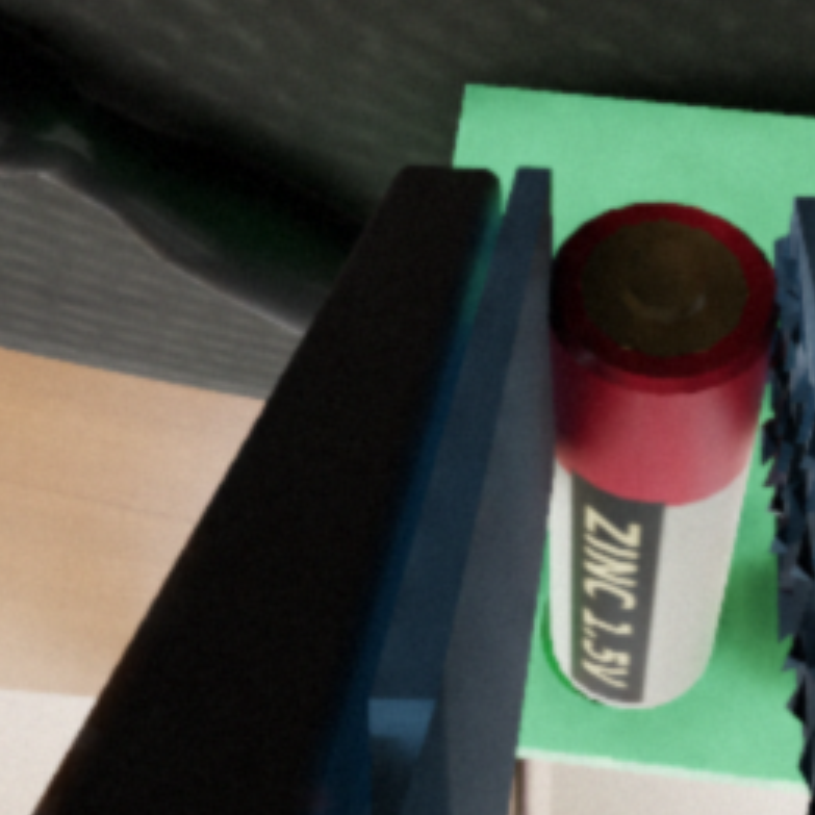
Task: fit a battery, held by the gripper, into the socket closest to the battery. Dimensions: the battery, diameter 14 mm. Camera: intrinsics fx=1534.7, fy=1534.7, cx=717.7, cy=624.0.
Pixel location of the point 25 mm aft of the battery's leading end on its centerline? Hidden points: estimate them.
[645, 496]
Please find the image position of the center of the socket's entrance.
[617, 628]
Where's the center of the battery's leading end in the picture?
[632, 639]
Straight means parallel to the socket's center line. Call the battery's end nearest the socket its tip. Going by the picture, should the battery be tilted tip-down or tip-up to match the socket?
tip-up
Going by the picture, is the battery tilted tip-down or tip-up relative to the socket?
tip-down
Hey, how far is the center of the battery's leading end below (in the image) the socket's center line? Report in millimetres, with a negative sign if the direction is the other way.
2.4
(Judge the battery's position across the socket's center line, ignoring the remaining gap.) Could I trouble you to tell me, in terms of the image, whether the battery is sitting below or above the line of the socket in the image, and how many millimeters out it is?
Below, 2.4 mm
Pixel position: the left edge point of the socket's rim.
[539, 628]
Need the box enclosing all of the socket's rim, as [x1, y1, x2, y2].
[539, 550, 696, 706]
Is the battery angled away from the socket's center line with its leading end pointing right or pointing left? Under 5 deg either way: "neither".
left
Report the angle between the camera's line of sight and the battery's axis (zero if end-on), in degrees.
24.8 deg
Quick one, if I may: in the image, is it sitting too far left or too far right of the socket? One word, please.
right
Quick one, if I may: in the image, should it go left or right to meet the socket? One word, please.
left
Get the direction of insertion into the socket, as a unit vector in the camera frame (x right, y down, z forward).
[0.06, 0.14, 0.99]
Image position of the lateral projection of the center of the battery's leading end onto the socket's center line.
[603, 612]
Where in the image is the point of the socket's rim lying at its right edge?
[696, 627]
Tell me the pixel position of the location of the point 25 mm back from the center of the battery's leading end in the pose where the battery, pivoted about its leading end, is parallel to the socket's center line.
[593, 594]
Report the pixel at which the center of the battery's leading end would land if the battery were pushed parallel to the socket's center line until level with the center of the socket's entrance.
[644, 653]
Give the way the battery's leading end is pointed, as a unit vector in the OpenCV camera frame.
[-0.09, 0.43, 0.90]
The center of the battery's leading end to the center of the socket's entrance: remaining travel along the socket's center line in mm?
Unclear from nearly end-on: roughly 6 to 22 mm. A look from the side would help.
